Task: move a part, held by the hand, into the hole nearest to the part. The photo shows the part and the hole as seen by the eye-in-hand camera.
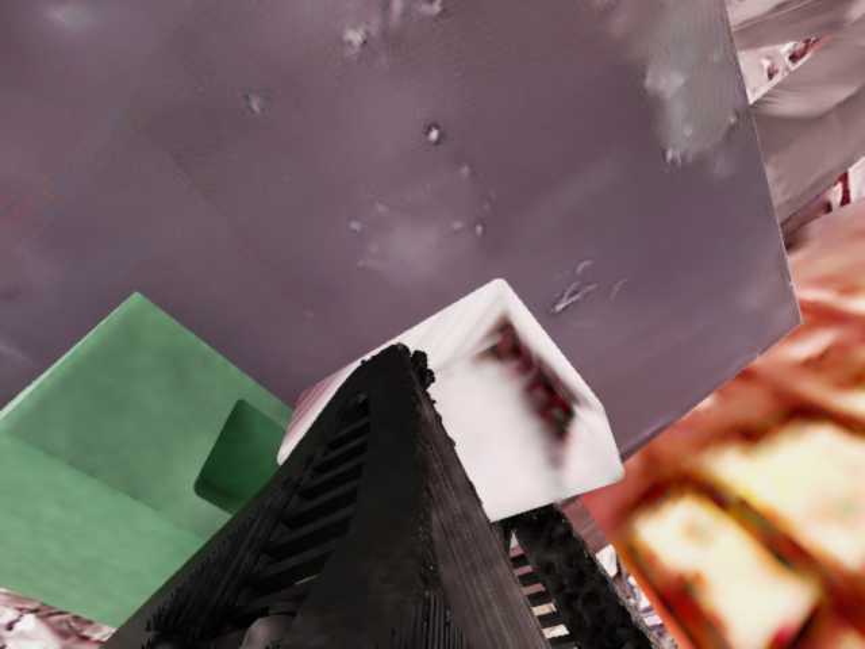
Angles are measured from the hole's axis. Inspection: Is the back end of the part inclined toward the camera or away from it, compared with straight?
The back end is inclined 3° toward the camera.
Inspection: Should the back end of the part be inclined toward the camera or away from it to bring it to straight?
The back end should be inclined 3° away from the camera.
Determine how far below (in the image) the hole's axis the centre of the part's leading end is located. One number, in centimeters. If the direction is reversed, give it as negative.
0.0
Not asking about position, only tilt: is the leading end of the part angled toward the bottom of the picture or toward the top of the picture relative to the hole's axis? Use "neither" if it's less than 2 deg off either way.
neither
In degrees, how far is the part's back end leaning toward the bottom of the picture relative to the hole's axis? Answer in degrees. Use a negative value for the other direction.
1
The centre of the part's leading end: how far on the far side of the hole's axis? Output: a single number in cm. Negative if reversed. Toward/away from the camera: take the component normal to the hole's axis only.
1.6
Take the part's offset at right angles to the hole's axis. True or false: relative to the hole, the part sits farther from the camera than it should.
True
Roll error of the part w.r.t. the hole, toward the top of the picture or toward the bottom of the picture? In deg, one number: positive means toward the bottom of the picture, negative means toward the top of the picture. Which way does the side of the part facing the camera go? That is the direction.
1
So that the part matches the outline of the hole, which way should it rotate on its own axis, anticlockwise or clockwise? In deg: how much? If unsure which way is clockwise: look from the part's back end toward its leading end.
clockwise, 1 deg
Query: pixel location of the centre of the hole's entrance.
(306, 496)
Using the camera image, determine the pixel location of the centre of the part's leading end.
(356, 473)
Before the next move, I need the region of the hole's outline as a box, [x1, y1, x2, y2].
[189, 396, 382, 593]
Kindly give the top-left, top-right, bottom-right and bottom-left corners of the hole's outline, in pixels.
(239, 396), (382, 500), (370, 593), (189, 491)
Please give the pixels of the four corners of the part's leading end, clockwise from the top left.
(299, 391), (416, 479), (410, 550), (271, 463)
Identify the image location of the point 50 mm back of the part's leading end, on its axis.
(501, 409)
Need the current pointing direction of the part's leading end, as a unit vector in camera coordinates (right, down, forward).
[-0.79, 0.45, 0.41]
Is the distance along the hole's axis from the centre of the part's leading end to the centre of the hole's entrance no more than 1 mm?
no
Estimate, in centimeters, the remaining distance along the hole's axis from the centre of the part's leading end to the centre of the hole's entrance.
0.5 cm
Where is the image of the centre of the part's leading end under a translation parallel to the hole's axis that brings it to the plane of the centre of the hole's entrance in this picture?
(343, 479)
